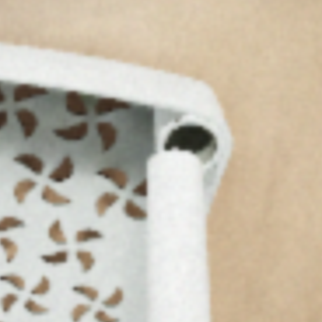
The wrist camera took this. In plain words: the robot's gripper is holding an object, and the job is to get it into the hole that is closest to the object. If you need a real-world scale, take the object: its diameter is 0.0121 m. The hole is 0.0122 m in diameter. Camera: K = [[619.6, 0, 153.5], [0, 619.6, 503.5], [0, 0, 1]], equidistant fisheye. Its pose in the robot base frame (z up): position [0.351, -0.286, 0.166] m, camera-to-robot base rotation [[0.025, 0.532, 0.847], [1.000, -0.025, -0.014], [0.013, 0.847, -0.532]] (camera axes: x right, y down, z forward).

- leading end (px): (174, 166)
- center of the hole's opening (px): (190, 147)
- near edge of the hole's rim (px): (188, 124)
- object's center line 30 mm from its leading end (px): (177, 278)
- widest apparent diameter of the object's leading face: 55 px
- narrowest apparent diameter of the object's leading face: 34 px
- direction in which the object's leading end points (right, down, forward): [-0.01, -0.99, 0.17]
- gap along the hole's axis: 9.7 mm
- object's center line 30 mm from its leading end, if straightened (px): (180, 237)
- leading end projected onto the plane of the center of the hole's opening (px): (172, 149)

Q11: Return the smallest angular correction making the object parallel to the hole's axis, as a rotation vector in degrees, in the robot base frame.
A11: [-1, -22, 0]

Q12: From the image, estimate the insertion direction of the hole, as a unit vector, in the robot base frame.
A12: [0.00, 0.00, -1.00]

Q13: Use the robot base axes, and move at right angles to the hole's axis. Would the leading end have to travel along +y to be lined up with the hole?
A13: yes

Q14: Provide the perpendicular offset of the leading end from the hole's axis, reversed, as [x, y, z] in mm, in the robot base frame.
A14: [-0.3, 4.2, 0.0]

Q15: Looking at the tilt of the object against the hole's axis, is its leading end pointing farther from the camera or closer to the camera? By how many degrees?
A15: closer, 22°

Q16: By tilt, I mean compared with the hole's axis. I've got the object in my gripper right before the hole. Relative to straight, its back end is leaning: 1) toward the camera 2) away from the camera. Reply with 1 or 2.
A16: 2

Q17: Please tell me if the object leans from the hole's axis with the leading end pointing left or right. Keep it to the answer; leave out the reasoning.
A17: right

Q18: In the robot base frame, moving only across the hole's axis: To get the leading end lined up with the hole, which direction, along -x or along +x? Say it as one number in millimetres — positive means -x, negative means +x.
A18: 0.3
